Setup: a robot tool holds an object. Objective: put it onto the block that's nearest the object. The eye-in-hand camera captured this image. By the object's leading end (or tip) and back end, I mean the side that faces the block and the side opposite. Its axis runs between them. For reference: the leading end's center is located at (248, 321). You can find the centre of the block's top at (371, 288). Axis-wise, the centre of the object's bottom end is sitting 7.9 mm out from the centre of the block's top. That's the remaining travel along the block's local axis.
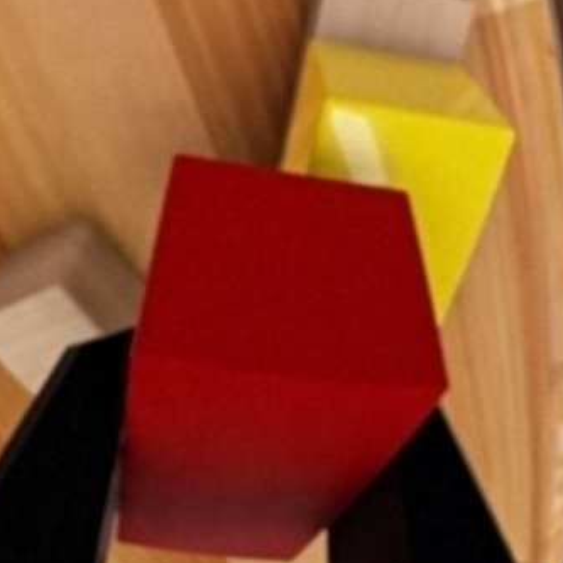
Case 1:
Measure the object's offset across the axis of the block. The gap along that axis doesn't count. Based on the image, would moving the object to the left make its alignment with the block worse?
Yes
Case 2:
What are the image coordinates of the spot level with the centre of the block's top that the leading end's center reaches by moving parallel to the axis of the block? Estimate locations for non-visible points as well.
(250, 289)
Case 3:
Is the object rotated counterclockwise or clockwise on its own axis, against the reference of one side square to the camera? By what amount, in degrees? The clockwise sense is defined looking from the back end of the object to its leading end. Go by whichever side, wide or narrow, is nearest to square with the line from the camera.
Clockwise, 9.1 deg
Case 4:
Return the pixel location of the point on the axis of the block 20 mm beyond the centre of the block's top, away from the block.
(390, 377)
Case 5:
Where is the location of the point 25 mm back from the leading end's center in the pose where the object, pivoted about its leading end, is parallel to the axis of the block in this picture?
(243, 454)
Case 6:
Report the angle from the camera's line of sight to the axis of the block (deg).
39.9 deg
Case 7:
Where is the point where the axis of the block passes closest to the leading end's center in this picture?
(378, 320)
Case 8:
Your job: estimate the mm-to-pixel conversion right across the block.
6.1
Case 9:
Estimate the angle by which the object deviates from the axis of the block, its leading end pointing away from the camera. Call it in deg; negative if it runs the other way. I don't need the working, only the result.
-10.9
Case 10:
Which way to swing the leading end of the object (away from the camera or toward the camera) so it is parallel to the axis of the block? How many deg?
Away, 10.9 deg
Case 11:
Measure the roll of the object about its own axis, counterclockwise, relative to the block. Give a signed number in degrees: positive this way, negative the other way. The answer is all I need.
-1.4
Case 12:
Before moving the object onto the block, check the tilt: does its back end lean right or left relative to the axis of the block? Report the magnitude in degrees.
Left, 2.2 deg
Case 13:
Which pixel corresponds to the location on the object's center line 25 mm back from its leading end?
(240, 472)
